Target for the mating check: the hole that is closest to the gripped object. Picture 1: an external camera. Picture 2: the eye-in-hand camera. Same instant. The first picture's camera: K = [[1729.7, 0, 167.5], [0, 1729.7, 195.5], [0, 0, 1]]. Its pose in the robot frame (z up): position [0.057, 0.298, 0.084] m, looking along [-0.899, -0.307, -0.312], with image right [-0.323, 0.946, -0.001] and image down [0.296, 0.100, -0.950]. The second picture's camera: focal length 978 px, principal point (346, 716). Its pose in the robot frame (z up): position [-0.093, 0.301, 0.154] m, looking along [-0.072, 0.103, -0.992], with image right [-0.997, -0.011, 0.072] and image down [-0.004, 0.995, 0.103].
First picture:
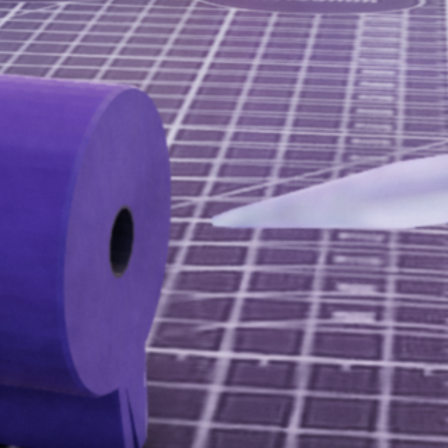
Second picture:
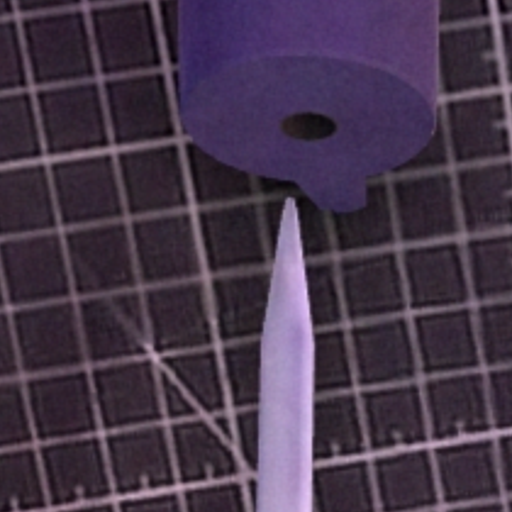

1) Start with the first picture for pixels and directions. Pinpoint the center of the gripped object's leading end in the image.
(213, 221)
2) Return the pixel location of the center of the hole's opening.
(121, 241)
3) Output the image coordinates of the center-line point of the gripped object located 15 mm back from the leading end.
(360, 201)
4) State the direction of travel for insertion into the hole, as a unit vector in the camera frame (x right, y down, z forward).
[-0.95, -0.10, 0.31]
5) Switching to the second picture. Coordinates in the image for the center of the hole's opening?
(309, 126)
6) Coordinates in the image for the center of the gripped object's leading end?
(290, 199)
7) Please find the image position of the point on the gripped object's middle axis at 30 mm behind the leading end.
(286, 433)
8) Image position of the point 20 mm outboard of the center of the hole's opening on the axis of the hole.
(307, 293)
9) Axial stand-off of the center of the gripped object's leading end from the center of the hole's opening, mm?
10.4 mm
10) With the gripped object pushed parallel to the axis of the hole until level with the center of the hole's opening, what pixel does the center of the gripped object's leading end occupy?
(290, 109)
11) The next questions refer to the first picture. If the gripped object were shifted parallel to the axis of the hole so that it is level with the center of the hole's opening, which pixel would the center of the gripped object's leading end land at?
(113, 210)
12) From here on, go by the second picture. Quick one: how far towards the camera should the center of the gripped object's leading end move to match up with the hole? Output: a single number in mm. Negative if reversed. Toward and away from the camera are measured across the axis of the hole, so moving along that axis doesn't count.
-4.1
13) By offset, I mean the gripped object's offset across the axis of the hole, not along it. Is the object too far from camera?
No
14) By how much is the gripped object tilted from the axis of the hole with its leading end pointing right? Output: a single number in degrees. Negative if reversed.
+1
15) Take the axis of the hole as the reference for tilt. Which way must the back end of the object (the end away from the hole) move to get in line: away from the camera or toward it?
Away from the camera
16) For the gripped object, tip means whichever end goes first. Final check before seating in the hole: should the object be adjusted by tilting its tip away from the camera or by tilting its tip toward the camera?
It should be adjusted by tilting its tip 14° toward the camera.
